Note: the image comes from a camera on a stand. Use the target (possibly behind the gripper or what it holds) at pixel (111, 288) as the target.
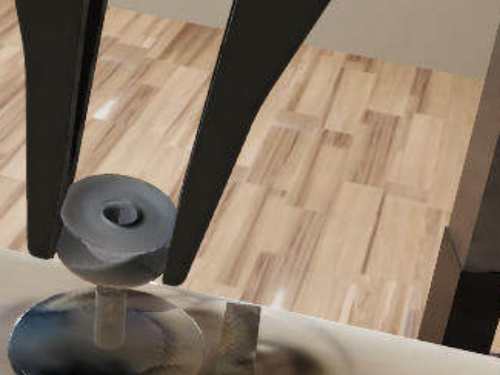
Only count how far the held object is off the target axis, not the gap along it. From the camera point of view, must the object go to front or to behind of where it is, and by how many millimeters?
To front, 0.9 mm
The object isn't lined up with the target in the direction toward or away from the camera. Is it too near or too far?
Too far
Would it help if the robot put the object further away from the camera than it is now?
No
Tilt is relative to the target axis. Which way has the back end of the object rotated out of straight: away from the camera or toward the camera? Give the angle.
Toward the camera, 10°
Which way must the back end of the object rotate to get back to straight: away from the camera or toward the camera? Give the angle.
Away from the camera, 10°
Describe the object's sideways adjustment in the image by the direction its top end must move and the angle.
Left, 6°
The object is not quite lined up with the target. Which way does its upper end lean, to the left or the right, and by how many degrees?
To the right, 6°
